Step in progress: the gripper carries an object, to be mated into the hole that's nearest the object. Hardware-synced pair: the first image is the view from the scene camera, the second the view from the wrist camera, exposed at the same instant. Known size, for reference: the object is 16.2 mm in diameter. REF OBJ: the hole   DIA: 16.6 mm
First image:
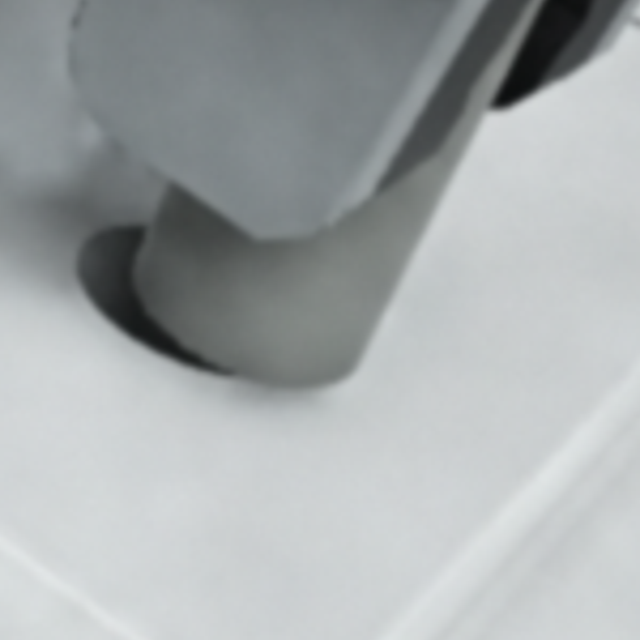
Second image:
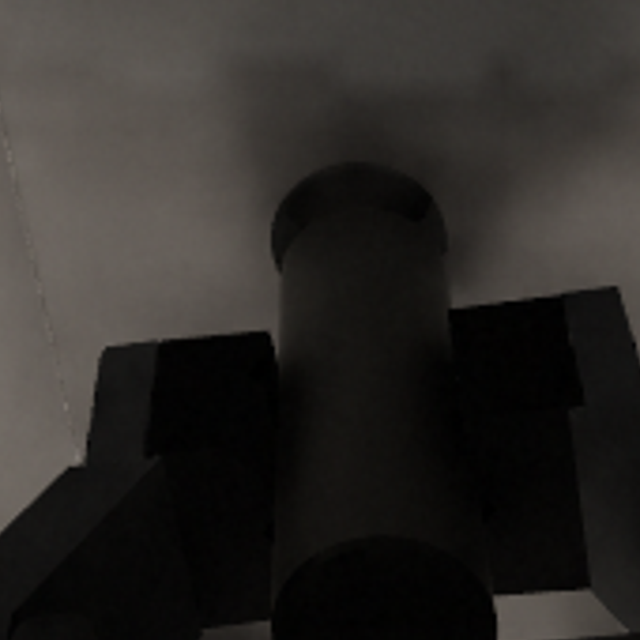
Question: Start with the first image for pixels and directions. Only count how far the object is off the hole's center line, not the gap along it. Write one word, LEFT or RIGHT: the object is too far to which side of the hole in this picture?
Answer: RIGHT
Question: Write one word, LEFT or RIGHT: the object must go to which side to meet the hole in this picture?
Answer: LEFT
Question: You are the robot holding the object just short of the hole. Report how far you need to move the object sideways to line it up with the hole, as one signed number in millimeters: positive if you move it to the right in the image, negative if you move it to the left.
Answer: -3.4 mm
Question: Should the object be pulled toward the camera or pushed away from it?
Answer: pushed
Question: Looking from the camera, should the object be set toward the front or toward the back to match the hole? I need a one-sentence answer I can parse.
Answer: It should be set toward the back.
